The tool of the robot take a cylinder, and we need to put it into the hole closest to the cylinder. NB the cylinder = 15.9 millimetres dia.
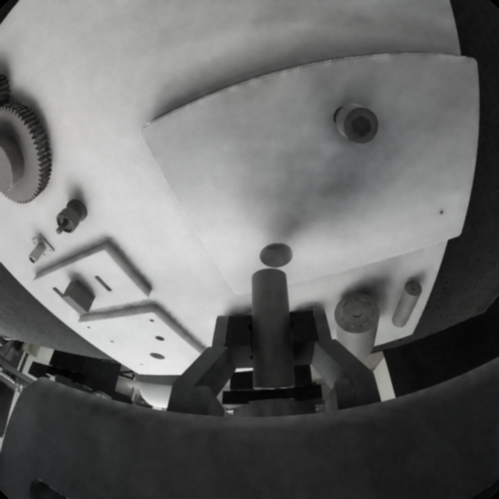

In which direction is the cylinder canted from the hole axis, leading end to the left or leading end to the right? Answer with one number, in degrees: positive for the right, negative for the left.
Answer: 1
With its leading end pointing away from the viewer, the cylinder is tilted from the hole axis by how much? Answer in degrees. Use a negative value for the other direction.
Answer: -14
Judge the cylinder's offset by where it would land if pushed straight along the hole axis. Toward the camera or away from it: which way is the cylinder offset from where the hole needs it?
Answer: Toward
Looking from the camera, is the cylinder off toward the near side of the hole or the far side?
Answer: Near side
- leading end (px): (268, 276)
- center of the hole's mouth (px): (276, 255)
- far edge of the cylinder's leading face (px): (269, 283)
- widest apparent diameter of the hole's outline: 33 px
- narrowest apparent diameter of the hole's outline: 24 px
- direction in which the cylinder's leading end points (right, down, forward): [-0.01, -0.83, 0.56]
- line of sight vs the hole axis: 43°
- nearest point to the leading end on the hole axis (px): (279, 278)
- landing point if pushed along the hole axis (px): (267, 253)
